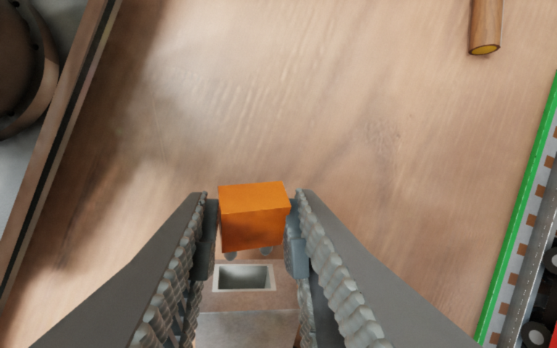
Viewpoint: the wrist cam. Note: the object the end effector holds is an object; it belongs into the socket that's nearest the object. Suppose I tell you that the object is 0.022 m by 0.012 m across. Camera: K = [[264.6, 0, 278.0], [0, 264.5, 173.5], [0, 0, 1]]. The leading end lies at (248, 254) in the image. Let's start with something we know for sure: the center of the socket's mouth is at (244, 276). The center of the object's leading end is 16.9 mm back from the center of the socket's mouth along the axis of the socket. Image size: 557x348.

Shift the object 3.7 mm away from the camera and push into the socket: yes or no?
No. Tilt the object's rear end 16 degrees away from the camera, pivoting on its leading end. Twist it 8 degrees clockwise, as seen from its rear end. Then make that move, and guide it straight in.
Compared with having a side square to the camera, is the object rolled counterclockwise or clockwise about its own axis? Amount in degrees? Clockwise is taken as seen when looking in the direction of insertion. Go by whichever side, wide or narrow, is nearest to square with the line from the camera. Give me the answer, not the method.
counterclockwise, 15 degrees
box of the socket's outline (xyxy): [217, 265, 271, 289]
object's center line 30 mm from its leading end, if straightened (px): (255, 192)
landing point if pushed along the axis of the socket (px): (244, 283)
